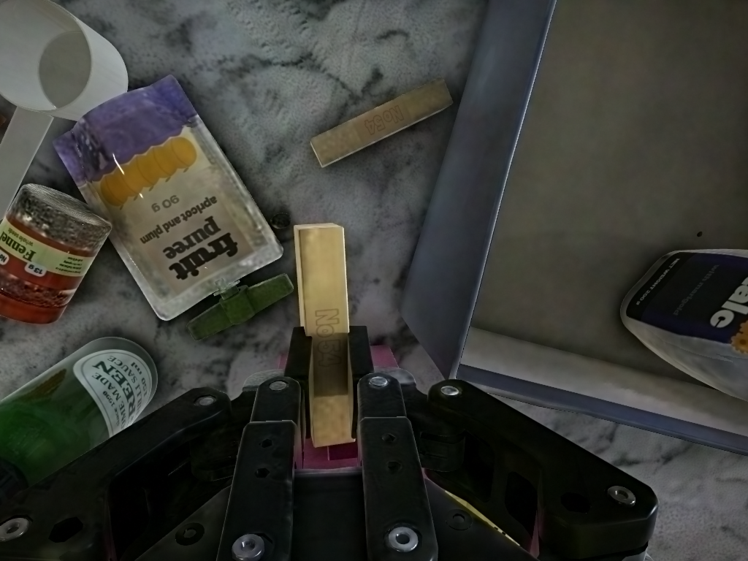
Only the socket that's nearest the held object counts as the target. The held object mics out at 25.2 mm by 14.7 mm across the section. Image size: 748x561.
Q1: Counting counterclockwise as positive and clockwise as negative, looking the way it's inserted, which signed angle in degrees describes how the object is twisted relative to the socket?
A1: 6°
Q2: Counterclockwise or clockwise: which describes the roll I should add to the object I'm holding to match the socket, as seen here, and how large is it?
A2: Clockwise, 6°.
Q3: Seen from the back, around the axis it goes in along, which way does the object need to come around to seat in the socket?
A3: Clockwise
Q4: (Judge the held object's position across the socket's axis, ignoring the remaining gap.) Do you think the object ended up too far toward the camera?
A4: Yes
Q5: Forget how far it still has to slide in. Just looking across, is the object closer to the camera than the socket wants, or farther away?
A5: closer
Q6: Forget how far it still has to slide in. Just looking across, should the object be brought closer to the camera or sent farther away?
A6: farther away
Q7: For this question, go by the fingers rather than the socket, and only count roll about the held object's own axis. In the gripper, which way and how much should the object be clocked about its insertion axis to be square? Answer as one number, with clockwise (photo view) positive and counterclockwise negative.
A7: 8°
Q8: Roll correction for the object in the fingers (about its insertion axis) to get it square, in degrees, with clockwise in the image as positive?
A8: 8°
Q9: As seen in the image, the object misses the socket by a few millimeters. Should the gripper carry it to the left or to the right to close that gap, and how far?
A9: To the right, 8 mm
